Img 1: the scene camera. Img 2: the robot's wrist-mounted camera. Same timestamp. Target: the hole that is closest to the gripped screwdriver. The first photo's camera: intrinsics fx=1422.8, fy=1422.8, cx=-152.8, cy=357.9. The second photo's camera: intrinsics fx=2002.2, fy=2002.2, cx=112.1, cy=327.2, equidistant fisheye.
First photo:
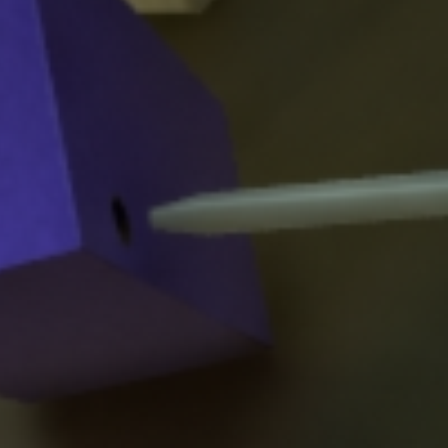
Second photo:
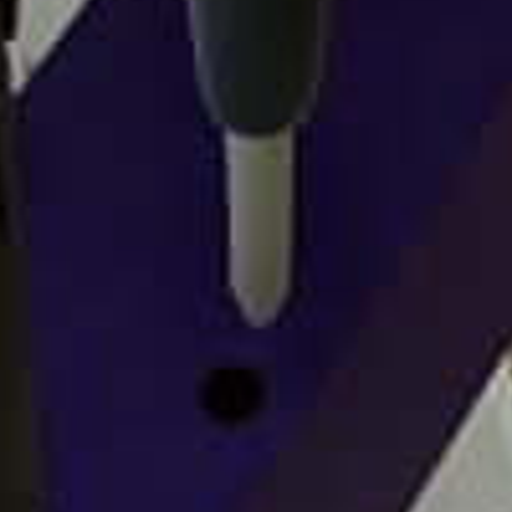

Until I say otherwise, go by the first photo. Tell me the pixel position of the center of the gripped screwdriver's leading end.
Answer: (152, 219)
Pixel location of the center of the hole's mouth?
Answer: (121, 221)
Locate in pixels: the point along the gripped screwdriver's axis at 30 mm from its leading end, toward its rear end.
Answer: (426, 194)
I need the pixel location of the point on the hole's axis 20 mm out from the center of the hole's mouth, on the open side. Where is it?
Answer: (299, 172)
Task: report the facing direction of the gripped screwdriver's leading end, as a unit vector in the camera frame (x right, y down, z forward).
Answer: [-0.91, 0.05, 0.41]
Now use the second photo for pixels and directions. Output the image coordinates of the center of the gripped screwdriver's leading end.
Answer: (260, 313)
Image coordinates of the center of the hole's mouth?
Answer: (232, 393)
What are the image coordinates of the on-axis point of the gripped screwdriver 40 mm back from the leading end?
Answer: (259, 53)
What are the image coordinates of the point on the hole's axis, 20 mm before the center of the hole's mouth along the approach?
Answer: (183, 282)
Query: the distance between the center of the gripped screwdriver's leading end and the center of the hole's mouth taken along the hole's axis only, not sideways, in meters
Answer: 0.0017 m
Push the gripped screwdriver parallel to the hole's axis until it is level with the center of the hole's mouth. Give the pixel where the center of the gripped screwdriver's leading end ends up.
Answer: (264, 322)
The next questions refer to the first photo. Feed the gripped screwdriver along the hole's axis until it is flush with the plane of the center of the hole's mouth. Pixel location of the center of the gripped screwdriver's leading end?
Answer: (137, 222)
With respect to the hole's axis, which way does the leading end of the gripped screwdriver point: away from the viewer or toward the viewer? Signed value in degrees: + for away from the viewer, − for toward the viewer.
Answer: -1
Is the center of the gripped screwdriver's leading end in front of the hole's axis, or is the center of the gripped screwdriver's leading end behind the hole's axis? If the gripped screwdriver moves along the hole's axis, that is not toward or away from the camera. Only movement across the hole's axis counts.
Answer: Behind
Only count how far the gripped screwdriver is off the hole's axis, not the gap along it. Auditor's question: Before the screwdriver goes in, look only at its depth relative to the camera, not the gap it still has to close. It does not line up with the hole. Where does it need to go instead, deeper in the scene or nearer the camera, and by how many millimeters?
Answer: Nearer the camera, 7.1 mm
